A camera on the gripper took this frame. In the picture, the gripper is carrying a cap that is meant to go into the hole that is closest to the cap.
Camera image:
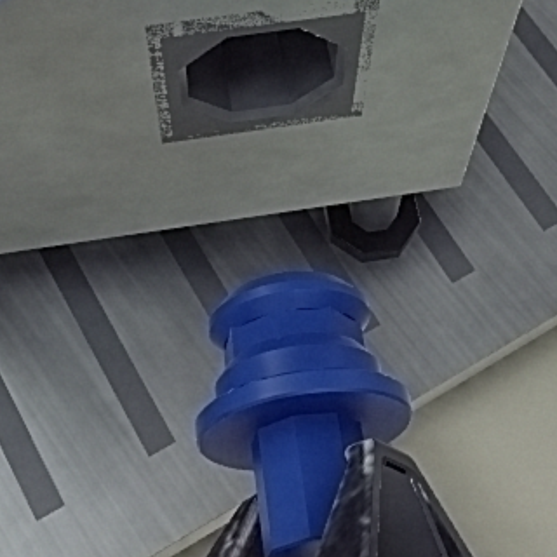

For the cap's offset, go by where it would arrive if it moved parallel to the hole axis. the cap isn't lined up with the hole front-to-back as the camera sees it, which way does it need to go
back, away from the camera
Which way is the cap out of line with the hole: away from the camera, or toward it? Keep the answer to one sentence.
It is out of line toward the camera.
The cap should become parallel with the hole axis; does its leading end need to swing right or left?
Left
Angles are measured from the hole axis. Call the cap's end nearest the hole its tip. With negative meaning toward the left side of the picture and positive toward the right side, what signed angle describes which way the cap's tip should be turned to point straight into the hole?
-1.7°
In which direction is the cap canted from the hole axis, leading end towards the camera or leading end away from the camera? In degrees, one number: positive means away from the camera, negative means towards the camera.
+5.9
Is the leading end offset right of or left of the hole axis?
Left
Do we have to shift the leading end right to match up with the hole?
Yes
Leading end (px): [286, 301]
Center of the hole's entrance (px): [262, 77]
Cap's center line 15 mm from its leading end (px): [304, 429]
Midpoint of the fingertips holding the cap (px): [322, 475]
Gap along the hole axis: 29.6 mm
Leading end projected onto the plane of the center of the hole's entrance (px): [246, 77]
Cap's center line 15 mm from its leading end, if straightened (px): [310, 432]
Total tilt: 6.1°
